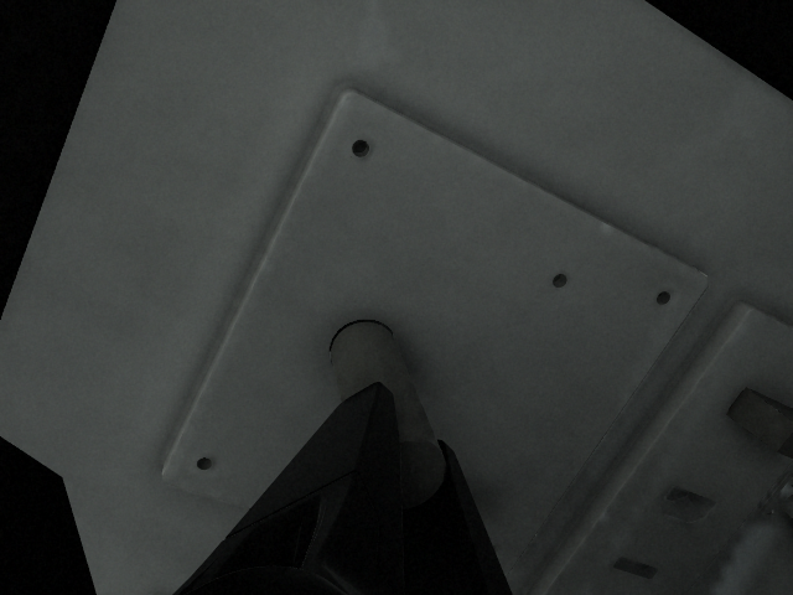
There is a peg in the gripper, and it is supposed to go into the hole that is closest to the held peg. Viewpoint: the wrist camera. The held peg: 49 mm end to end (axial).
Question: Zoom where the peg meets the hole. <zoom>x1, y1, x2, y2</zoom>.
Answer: <zoom>240, 240, 480, 480</zoom>
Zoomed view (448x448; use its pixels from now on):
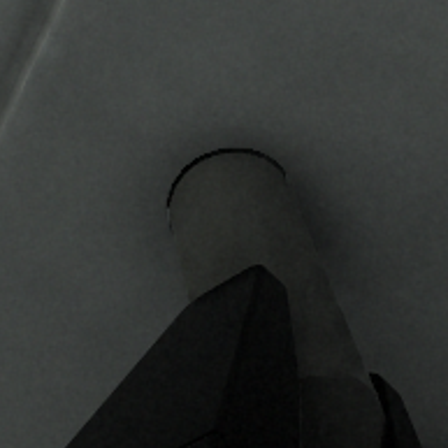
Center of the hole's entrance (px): [231, 206]
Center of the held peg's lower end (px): [230, 206]
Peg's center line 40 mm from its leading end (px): [288, 385]
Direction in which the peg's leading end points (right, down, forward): [-0.19, -0.39, 0.90]
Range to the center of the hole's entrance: 17.6 cm
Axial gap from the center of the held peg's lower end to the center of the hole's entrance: 3.9 mm
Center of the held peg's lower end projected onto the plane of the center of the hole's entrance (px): [226, 192]

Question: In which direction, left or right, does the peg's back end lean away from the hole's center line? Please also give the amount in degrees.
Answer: Right, 1°

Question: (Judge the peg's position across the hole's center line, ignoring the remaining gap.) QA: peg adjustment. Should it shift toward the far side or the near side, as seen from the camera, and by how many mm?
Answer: Far side, 2.2 mm
